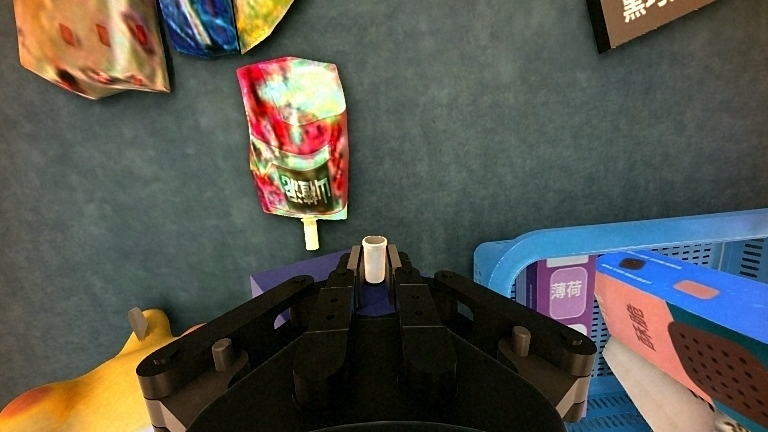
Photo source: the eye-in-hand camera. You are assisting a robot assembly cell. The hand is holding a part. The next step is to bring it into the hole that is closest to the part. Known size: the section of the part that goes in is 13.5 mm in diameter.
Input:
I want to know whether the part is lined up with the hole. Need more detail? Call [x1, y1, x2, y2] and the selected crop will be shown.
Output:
[330, 230, 430, 330]
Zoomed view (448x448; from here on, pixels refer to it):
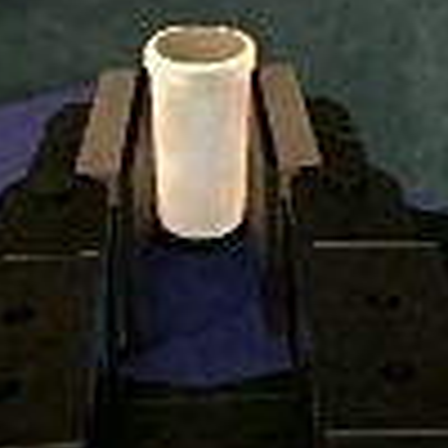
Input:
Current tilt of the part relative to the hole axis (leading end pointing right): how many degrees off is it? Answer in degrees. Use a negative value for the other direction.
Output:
-1
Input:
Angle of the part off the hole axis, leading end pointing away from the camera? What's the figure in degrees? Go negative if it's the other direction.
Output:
8
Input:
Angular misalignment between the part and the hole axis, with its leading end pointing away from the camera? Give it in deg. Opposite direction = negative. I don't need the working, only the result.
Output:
8
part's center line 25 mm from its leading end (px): (200, 61)
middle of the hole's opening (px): (198, 229)
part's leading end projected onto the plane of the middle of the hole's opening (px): (201, 245)
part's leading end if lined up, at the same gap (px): (197, 200)
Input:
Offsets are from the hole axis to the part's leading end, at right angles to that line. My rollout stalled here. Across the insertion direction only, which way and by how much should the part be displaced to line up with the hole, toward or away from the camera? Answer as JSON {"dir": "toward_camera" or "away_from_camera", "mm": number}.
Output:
{"dir": "away_from_camera", "mm": 5.4}
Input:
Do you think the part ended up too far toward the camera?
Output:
Yes
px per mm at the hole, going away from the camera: 3.0
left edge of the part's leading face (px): (158, 216)
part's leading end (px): (201, 215)
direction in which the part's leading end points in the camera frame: [-0.01, 0.95, 0.32]
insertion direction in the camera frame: [0.01, 0.98, 0.18]
